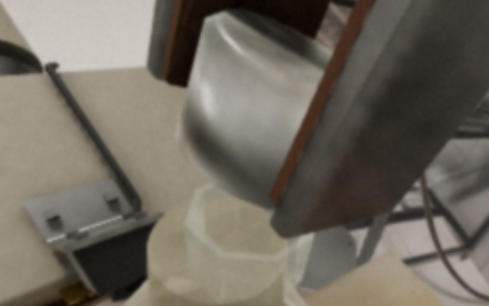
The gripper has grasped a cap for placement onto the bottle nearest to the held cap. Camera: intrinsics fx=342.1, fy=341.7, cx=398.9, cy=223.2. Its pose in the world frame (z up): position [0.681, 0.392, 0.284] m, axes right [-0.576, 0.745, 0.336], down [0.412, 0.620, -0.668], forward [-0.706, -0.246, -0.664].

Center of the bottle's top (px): [255, 212]
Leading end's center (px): [268, 157]
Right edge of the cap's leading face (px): [340, 183]
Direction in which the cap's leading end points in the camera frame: [-0.53, 0.69, 0.49]
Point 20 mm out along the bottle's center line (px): [262, 127]
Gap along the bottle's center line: 10.8 mm
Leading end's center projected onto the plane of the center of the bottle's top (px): [264, 198]
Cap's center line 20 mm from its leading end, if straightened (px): [279, 51]
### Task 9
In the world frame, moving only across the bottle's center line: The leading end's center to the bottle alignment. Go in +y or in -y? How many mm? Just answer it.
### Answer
+y, 2.3 mm
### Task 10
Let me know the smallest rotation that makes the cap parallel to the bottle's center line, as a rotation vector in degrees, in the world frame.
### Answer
[5, 14, 0]
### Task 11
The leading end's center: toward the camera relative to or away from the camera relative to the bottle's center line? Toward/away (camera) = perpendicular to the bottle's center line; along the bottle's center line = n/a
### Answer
Away
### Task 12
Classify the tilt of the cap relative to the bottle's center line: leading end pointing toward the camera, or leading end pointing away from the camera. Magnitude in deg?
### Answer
Toward, 6 degrees
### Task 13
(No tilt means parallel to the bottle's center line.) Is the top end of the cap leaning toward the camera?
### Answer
No
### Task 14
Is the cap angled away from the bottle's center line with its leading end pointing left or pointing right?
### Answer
Left
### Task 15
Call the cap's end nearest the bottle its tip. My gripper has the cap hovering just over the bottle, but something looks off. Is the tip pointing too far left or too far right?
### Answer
Too far left.
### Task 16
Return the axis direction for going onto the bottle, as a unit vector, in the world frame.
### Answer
[0.00, 0.00, -1.00]
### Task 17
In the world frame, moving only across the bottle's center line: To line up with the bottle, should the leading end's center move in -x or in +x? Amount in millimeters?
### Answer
+x, 3.8 mm
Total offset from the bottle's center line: 4.5 mm
